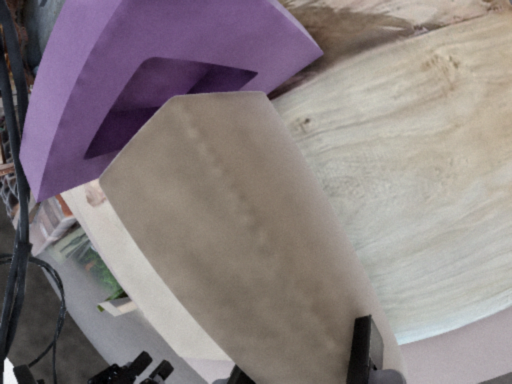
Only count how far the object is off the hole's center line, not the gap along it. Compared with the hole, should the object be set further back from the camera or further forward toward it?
Further forward
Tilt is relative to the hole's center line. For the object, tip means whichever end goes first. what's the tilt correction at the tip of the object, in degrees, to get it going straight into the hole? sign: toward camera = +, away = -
-4°
